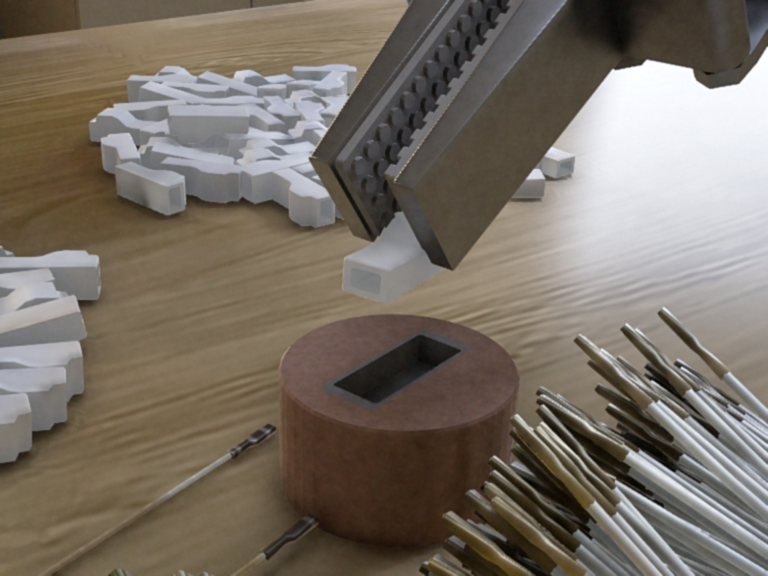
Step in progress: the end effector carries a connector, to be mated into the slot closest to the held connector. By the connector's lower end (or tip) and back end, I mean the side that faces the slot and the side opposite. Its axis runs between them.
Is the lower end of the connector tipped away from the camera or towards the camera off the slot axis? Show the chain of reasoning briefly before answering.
If it were straight, the connector would be seen about 65° from end-on
It's seen about 68° from end-on
Its back end leans 68 - 65 = 3° away from the camera, so its lower end points towards the camera
Answer: Towards
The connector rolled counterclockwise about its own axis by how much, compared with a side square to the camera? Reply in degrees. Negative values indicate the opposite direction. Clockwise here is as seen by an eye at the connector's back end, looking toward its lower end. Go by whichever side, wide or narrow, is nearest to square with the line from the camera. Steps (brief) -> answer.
Across its lower end, its midline runs from (379, 270) to (425, 283)
Square to the camera, that would run from (375, 274) to (428, 278)
So it's rolled about 28° clockwise
Answer: -28
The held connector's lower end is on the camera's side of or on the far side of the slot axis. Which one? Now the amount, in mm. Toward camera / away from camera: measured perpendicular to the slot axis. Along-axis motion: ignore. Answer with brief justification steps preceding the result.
Lower end at (401, 276), slot at (399, 367)
Gap along the axis ≈ 19.5 mm
Pushed straight in, it lands at (398, 368)
Its miss has a component of 1.0 px towards the camera
Scale that way ≈ 2.53 px/mm
Offset = 1.0 / 2.53 = 0.4 mm
Answer: Camera's side, 0.4 mm
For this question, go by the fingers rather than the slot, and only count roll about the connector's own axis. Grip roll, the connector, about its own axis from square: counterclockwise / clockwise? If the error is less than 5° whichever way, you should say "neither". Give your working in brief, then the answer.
Across its lower end, its midline runs from (379, 270) to (425, 283)
Square in the fingers, that would run from (381, 269) to (422, 284)
So it's rolled about 8° counterclockwise
Answer: Counterclockwise
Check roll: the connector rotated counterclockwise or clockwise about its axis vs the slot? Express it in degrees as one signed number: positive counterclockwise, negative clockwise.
8
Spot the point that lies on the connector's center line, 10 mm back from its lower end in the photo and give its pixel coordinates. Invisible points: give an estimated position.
(405, 226)
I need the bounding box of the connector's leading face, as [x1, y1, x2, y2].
[340, 250, 458, 305]
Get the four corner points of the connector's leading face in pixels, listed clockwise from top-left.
(340, 291), (413, 250), (458, 262), (388, 305)
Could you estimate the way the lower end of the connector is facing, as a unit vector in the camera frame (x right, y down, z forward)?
[-0.07, 0.92, 0.38]
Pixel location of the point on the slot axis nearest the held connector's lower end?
(402, 275)
